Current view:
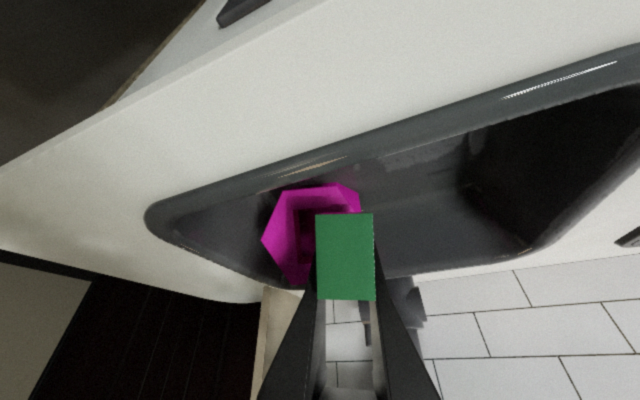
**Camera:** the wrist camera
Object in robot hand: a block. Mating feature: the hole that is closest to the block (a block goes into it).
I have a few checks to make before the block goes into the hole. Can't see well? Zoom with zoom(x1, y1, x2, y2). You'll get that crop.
zoom(260, 130, 460, 330)
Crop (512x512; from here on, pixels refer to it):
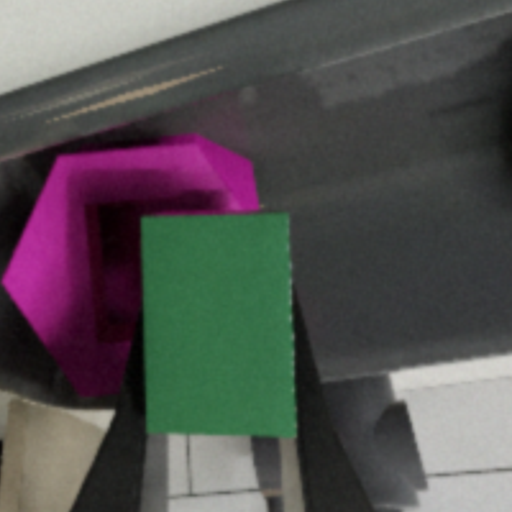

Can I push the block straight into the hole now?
No. Tilt the block's back end 3° right, pivoting on its leading end. Twist it 4° counterclockwise, as seen from its back end. Move the block 22 mm left and 1 mm up in the image. Then guide it straight in.
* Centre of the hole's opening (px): (137, 270)
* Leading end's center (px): (219, 291)
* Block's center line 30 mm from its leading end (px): (217, 317)
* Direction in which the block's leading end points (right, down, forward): [0.13, 0.03, 0.99]
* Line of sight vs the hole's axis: 10°
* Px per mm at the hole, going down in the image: 3.6
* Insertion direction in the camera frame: [0.08, 0.01, 1.00]
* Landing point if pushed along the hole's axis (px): (216, 276)
